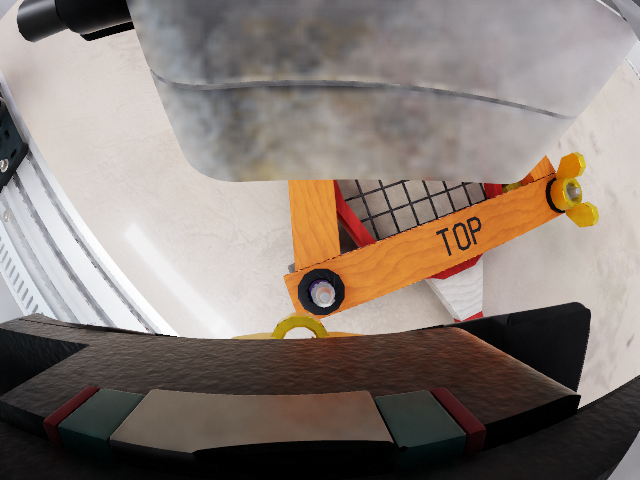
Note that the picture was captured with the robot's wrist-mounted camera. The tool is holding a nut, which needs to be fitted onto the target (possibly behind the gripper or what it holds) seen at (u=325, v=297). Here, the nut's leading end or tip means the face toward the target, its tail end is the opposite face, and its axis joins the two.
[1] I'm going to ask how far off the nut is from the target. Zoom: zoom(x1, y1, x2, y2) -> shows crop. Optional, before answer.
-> zoom(260, 260, 380, 380)
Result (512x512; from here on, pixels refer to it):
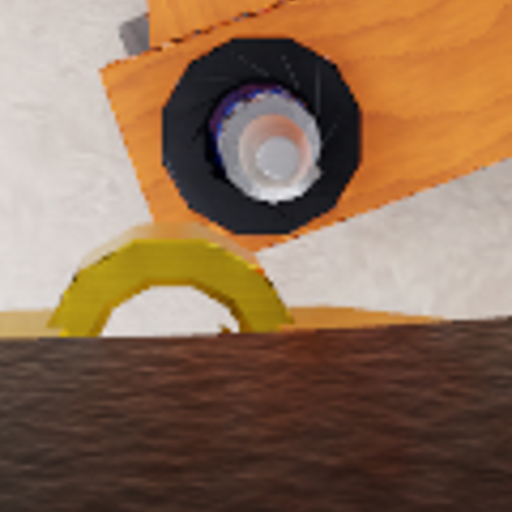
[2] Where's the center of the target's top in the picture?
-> [277, 158]
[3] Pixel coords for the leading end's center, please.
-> [170, 334]
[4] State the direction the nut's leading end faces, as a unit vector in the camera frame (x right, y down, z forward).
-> [-0.07, 0.13, 0.99]
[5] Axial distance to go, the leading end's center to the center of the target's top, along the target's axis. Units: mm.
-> Can't tell exactly when looking along the axis: about 16 to 32 mm. A look from the side would help.
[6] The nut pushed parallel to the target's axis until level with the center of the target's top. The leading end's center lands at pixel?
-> [171, 288]
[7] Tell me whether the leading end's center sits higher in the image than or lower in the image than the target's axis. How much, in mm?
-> 15 mm lower
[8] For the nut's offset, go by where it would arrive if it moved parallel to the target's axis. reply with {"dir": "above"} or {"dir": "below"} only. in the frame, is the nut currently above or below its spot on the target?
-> {"dir": "below"}
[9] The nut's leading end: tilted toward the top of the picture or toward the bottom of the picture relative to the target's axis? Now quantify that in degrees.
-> Hard to tell from this view: somewhere between 23° up and 13° down. A closer look or another angle would help.
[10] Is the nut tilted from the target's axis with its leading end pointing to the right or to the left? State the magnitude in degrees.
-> Can't tell exactly from this view: somewhere between 16° left and 19° right. A closer look or another angle would help.
